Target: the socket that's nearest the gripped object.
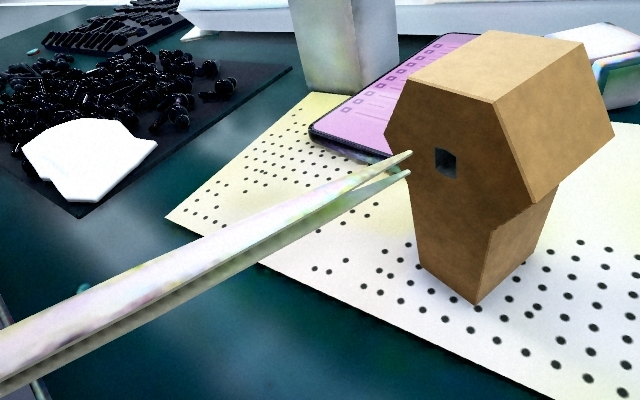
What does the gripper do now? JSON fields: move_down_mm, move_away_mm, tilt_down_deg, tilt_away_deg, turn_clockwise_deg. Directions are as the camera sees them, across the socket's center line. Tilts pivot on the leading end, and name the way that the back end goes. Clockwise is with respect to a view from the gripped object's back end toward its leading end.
{"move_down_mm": 5.2, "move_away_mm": 5.5, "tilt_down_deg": 6, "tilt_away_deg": 7, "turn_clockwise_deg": -2}
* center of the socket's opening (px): (445, 162)
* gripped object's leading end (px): (410, 161)
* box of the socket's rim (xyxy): [435, 147, 455, 178]
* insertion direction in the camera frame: [0.80, -0.51, 0.32]
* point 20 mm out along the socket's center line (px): (389, 201)
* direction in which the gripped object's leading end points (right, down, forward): [0.82, -0.39, 0.43]
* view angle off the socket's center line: 52.7 degrees
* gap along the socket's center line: 12.2 mm
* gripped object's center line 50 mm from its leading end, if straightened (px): (229, 282)
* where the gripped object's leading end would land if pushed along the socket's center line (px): (444, 138)
